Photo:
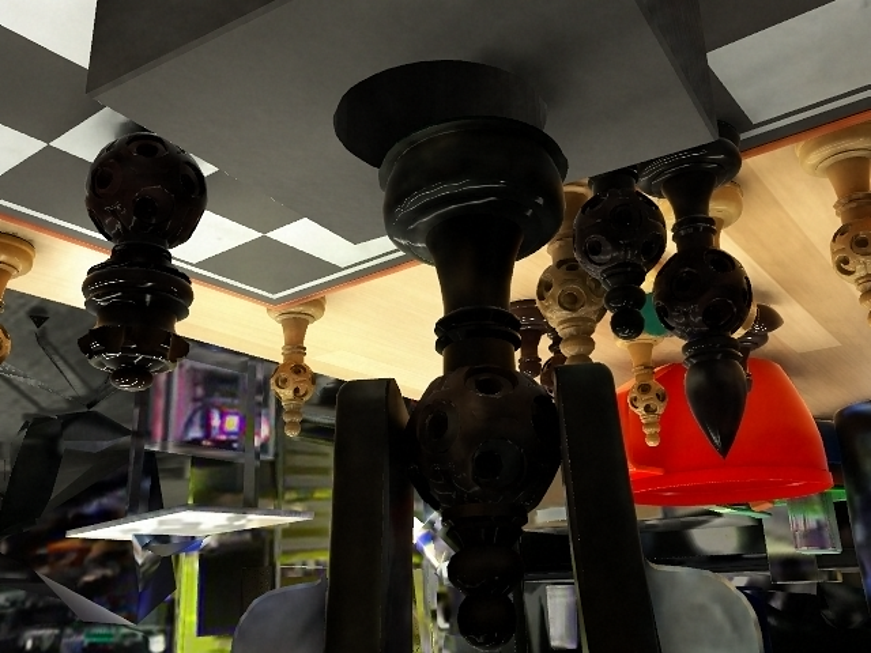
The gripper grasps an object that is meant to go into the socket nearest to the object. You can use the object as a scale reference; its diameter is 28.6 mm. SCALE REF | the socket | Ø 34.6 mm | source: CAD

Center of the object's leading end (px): (472, 172)
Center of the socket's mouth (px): (440, 126)
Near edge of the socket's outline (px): (435, 59)
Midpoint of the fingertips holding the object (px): (478, 392)
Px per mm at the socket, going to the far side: 3.3
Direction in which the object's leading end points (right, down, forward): [-0.02, -0.92, 0.40]
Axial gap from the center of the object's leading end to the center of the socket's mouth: 1.16 cm
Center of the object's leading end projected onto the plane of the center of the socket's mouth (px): (469, 107)
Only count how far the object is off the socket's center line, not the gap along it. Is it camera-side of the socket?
Yes.
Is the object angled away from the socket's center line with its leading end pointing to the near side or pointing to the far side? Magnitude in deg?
Far side, 5 degrees
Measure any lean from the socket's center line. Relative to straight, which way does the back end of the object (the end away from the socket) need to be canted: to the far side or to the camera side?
Far side
